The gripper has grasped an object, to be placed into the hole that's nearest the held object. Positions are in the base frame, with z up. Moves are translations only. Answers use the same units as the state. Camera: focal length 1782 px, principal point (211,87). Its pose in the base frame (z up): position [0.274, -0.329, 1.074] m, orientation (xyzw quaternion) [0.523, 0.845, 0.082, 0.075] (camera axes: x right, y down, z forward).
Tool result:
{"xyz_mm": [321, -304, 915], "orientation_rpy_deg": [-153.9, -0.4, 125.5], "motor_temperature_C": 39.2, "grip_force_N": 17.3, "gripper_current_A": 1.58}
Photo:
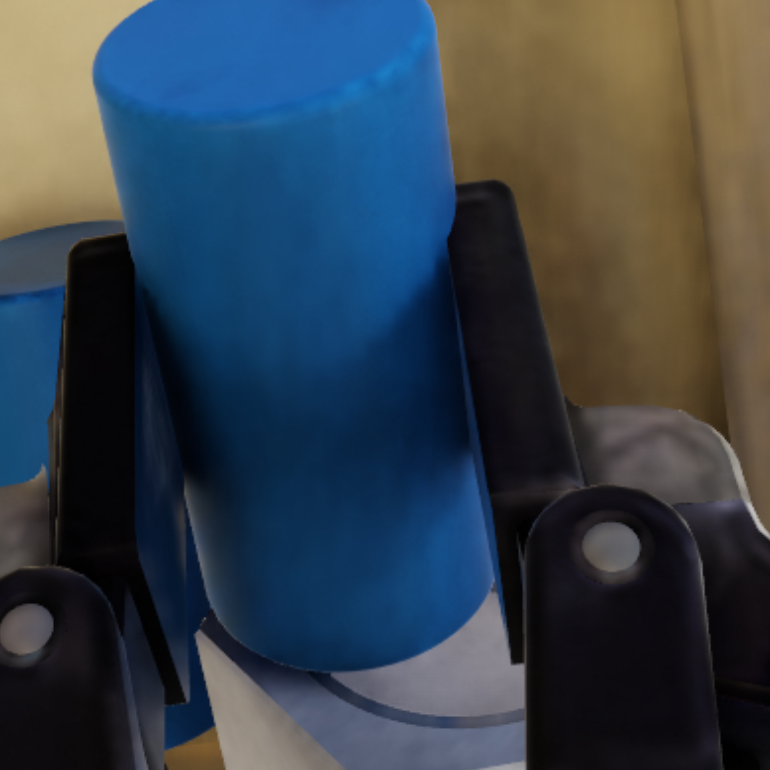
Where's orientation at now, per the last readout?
[-153.9, -0.4, 125.5]
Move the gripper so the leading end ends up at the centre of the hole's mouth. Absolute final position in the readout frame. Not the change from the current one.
[316, -294, 918]
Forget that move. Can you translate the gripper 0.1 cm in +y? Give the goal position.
[321, -303, 915]
